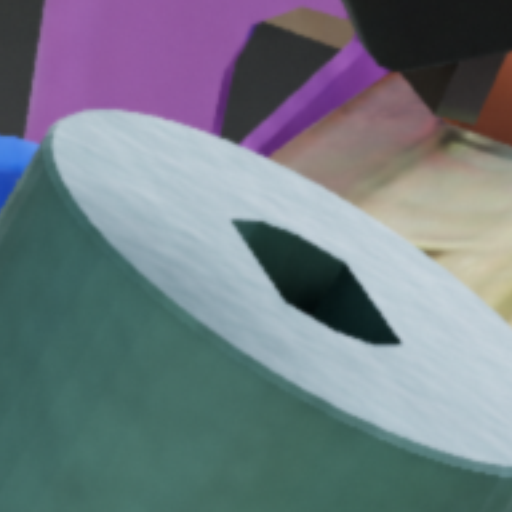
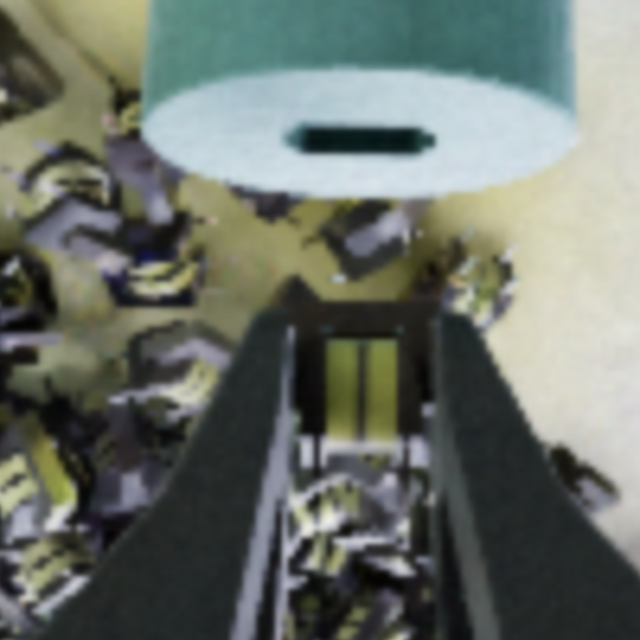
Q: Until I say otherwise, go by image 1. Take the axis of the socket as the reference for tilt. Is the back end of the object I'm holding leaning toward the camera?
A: Yes.

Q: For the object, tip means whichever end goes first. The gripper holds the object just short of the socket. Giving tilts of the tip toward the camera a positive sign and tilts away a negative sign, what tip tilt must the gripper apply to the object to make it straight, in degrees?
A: +4°

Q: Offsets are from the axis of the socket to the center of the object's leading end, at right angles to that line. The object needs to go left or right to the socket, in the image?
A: Right

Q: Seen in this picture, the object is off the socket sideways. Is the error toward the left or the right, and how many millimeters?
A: Toward the left, 2.0 mm

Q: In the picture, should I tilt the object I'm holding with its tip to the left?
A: Yes

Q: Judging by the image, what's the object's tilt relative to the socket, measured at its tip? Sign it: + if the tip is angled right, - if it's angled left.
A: 7°

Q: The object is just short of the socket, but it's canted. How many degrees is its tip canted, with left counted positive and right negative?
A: -7°
